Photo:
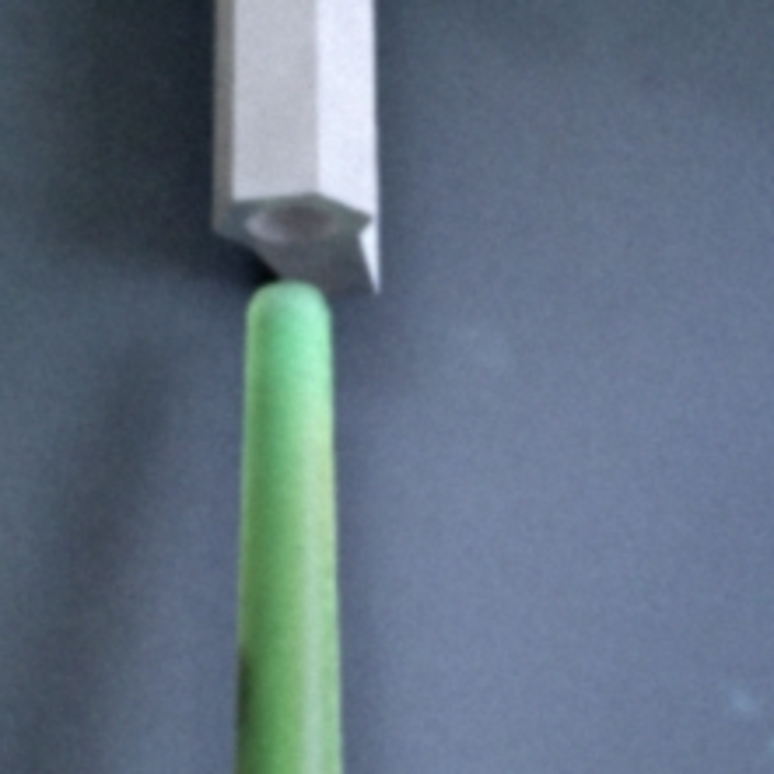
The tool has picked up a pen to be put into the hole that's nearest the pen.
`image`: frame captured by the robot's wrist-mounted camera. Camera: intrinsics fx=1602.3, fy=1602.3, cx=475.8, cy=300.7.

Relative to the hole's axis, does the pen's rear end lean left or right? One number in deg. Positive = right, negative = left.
0

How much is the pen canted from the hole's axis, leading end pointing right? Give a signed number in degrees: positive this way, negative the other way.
0

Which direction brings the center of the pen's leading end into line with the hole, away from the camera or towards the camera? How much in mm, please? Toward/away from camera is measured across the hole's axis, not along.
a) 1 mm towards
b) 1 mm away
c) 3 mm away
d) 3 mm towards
d

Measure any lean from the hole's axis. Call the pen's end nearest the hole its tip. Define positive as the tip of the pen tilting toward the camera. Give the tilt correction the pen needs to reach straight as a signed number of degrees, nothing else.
10

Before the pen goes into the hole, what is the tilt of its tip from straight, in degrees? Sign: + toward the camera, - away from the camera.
-10°
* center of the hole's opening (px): (294, 225)
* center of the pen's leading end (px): (288, 294)
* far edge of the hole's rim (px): (294, 243)
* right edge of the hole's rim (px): (342, 225)
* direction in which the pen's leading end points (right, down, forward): [-0.06, -0.86, 0.51]
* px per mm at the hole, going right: 10.2
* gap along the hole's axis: 6 mm
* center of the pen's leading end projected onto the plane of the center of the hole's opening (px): (288, 237)
